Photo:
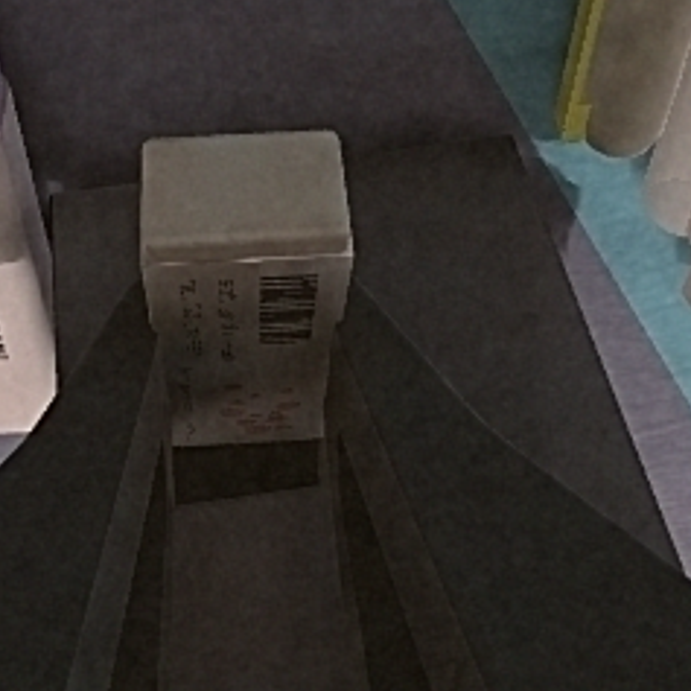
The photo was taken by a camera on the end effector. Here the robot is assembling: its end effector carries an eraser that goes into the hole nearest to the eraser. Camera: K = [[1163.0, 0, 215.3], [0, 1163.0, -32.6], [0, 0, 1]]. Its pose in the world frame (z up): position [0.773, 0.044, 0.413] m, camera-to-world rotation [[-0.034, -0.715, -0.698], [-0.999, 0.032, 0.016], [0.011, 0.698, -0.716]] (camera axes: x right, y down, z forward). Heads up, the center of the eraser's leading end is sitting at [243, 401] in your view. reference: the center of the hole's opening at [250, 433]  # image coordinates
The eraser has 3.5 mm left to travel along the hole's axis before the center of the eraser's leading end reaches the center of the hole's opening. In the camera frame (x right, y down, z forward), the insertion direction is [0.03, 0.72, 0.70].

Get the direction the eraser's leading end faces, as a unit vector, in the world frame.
[-0.99, 0.01, -0.13]
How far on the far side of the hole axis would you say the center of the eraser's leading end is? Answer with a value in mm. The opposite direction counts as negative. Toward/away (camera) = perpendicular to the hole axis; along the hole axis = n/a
2.1
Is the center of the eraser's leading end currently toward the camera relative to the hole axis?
No
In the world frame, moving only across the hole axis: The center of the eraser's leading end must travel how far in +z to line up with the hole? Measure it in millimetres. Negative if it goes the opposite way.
2.1
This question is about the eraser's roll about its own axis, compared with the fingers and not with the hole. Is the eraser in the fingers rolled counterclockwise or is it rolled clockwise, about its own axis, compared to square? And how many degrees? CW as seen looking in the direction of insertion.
Counterclockwise, 1°
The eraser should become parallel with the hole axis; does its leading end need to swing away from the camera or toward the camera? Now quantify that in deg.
Toward, 8°
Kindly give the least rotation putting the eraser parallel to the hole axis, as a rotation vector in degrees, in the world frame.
[0, 8, 1]
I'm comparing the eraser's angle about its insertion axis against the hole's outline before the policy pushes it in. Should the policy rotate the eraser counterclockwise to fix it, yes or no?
Yes.
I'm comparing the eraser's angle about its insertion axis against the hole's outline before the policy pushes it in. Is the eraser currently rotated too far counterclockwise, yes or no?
No.
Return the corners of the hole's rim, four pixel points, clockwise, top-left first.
[157, 389], [324, 365], [349, 480], [169, 507]
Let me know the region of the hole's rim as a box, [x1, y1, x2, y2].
[157, 365, 349, 507]
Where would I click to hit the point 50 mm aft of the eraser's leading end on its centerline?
[243, 189]
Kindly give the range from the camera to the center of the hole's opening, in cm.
14.0 cm
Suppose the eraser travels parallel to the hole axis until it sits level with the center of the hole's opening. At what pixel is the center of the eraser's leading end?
[244, 415]
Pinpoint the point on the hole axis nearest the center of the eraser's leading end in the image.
[250, 419]
